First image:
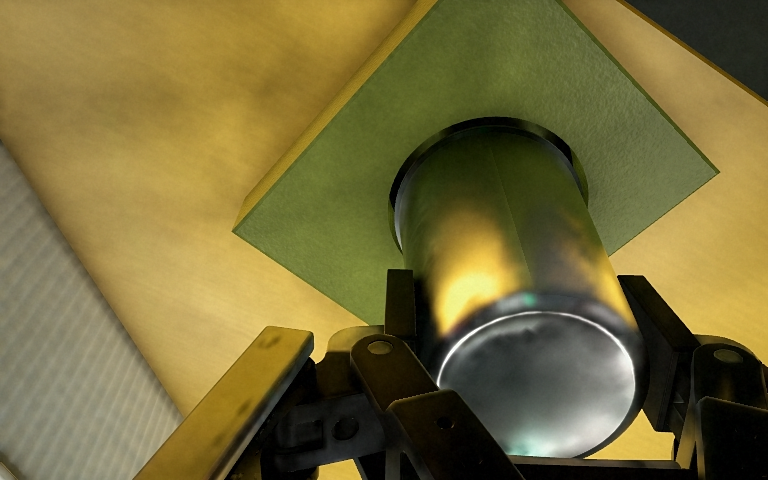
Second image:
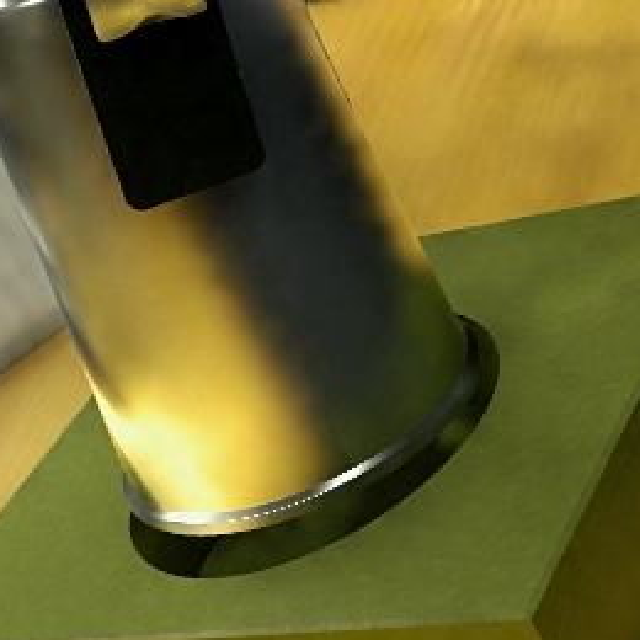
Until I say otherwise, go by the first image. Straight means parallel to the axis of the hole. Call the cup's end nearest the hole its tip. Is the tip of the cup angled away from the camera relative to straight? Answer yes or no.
yes
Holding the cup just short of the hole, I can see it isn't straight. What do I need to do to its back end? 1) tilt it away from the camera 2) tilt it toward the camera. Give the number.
1
